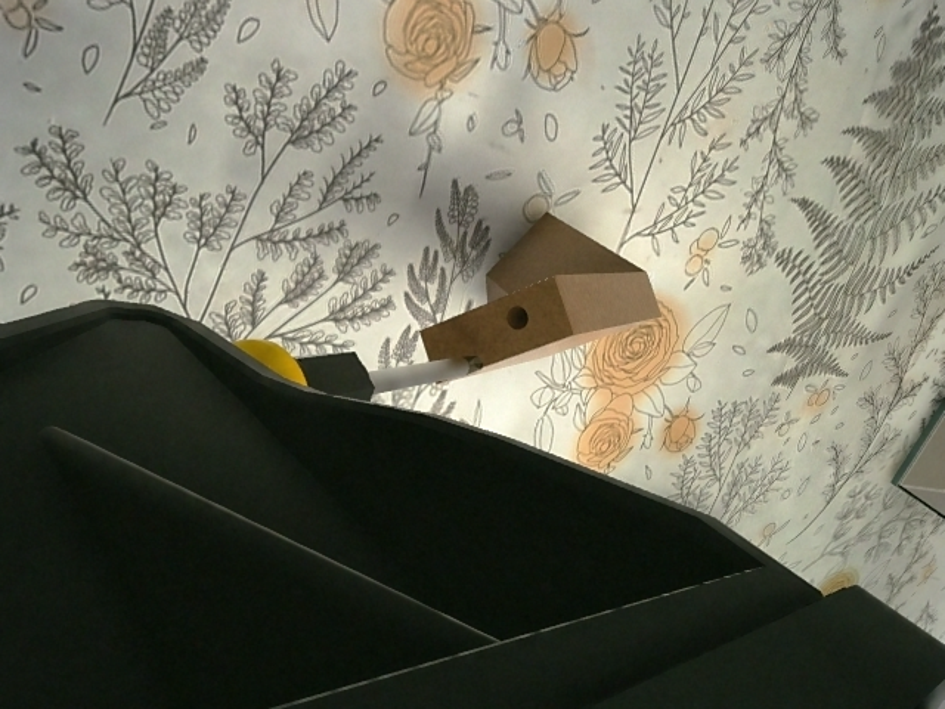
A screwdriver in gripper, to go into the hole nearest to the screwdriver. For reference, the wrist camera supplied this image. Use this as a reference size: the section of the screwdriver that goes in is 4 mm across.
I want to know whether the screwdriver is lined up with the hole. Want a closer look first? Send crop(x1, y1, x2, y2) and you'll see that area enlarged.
crop(370, 250, 550, 430)
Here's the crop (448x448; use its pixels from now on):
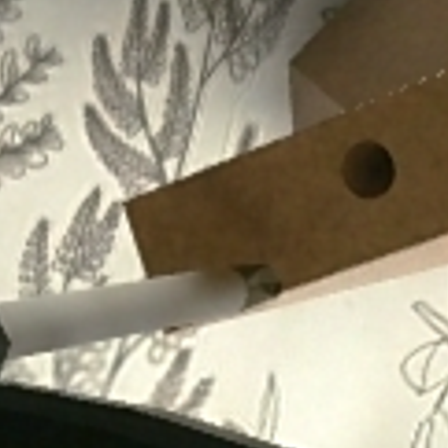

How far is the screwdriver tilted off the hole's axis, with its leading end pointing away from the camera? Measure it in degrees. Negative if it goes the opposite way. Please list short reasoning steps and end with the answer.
Leading end at (277, 282)
30 mm back along its center line: (74, 318)
If it were straight, that would be at (71, 328)
The difference has a component of 4.3 px towards the camera
At about 11.36 px/mm, that's 4.3 / 11.36 = 0.4 mm
Its tail end leans asin(0.4 / 30) = 1° that way, so its leading end points away from the camera
=> 1

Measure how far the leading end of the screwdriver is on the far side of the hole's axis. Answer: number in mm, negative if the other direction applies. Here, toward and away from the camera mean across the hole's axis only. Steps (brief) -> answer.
Leading end at (277, 282), hole at (368, 170)
Gap along the axis ≈ 3.2 mm
Pushed straight in, it lands at (296, 277)
Its miss has a component of 90.3 px away from the camera
Scale that way ≈ 10.38 px/mm
Offset = 90.3 / 10.38 = 8.7 mm
=> 8.7

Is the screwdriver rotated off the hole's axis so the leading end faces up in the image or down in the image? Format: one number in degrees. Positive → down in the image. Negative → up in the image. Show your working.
Leading end at (277, 282)
30 mm back along its center line: (74, 318)
If it were straight, that would be at (71, 328)
The difference has a component of 9.9 px up in the image
At about 13.91 px/mm, that's 9.9 / 13.91 = 0.7 mm
Its tail end leans asin(0.7 / 30) = 1° that way, so its leading end points down in the image
=> 1
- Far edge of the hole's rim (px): (342, 175)
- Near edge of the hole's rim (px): (394, 164)
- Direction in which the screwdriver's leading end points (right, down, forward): [0.49, -0.08, 0.87]
